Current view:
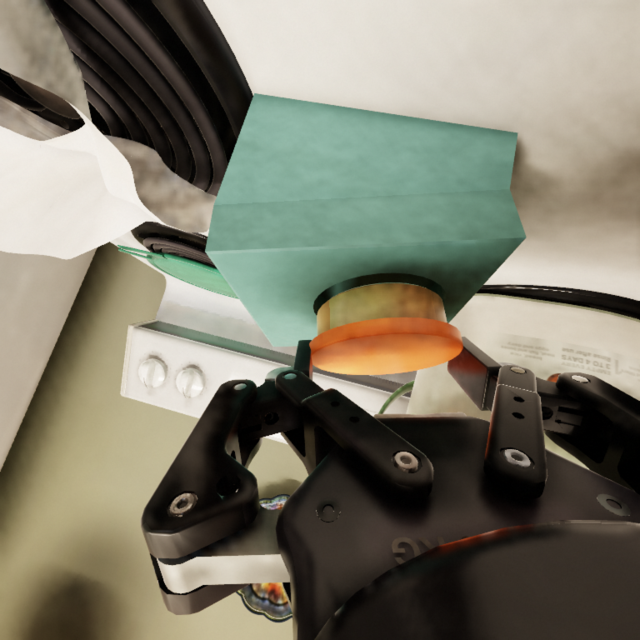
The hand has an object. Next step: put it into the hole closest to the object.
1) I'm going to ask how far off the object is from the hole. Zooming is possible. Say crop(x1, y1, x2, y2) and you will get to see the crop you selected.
crop(230, 160, 500, 430)
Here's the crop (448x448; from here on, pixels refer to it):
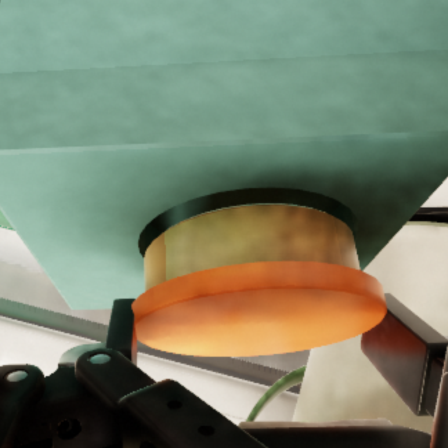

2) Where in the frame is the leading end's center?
(244, 252)

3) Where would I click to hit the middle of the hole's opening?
(244, 244)

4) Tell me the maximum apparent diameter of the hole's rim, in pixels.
220

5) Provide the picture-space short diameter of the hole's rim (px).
93

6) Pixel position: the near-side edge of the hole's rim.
(239, 189)

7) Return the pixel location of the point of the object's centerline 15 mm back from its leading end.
(249, 293)

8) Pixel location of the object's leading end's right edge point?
(349, 240)

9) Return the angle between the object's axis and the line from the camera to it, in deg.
66

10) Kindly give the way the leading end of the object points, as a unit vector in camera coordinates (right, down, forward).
[-0.02, -0.92, 0.39]

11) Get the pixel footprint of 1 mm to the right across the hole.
3.1

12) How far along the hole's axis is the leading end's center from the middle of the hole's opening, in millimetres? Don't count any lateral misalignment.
1.0 mm

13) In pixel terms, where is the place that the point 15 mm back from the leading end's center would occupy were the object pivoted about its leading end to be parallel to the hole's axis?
(248, 293)

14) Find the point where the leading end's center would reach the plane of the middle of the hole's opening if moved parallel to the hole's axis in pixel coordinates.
(244, 249)
